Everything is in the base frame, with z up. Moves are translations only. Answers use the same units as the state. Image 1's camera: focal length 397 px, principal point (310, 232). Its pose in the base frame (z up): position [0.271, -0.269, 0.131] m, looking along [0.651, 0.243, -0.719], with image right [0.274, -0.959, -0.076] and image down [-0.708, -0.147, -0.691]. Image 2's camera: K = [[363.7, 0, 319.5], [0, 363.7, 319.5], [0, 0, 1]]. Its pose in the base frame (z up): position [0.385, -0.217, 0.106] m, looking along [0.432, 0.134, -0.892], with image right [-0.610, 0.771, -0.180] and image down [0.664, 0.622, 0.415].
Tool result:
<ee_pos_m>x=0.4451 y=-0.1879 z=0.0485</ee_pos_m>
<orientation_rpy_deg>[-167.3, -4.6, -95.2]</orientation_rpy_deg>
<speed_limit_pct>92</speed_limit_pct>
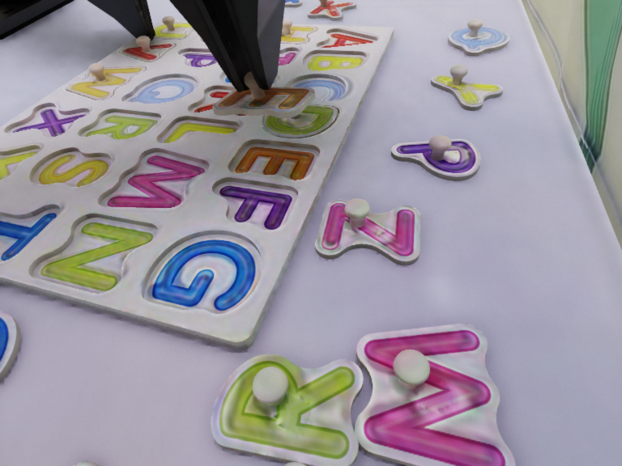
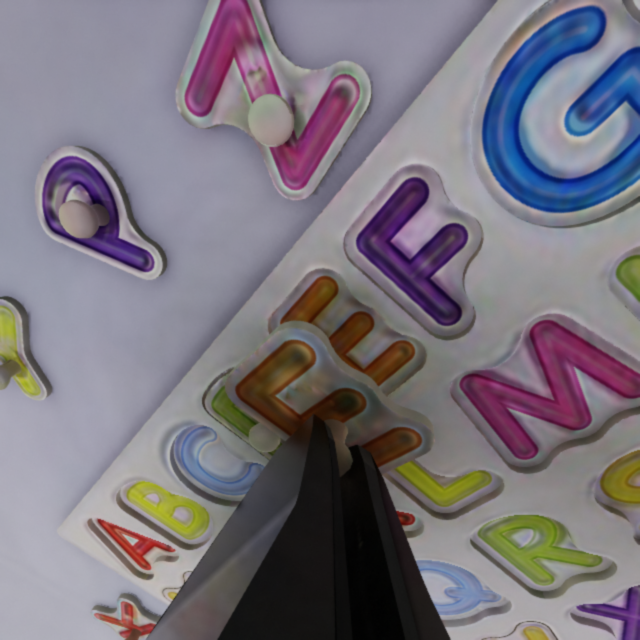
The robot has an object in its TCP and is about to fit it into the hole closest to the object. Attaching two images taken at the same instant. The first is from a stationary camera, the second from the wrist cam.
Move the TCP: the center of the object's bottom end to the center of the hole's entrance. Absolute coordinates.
x=0.4451 y=-0.1880 z=0.0171
